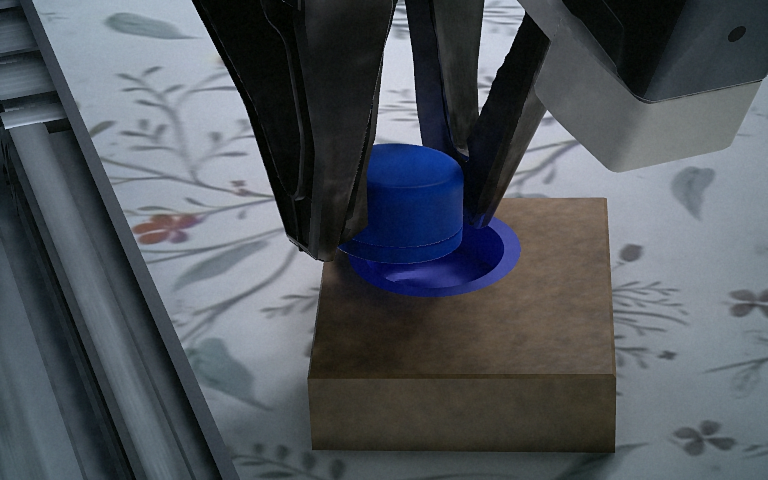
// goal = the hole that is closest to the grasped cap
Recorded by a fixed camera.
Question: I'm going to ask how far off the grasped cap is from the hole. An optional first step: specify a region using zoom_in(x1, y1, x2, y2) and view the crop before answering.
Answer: zoom_in(220, 50, 560, 390)
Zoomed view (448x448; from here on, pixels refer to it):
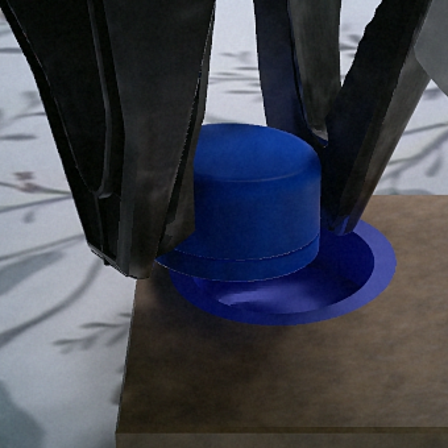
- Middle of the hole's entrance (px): (282, 263)
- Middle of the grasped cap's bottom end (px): (231, 245)
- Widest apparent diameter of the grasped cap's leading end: 175 px
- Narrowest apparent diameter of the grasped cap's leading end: 72 px
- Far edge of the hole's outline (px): (279, 215)
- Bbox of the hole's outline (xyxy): [190, 215, 374, 313]
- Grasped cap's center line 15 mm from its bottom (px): (234, 164)
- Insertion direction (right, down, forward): [0.04, 0.85, 0.53]
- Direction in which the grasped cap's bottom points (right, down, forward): [-0.03, 0.91, 0.41]
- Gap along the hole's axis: 5 mm
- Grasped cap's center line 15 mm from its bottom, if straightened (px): (228, 170)
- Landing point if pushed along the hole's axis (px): (232, 270)
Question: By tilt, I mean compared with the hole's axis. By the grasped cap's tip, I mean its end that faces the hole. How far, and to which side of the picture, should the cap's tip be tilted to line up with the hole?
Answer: 4° to the right
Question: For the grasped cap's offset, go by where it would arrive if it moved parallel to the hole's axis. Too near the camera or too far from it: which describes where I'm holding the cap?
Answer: Too near the camera.
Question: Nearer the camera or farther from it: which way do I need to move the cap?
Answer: Farther from it.
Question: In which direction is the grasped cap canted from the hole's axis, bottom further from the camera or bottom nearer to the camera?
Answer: Nearer
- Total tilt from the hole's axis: 8°
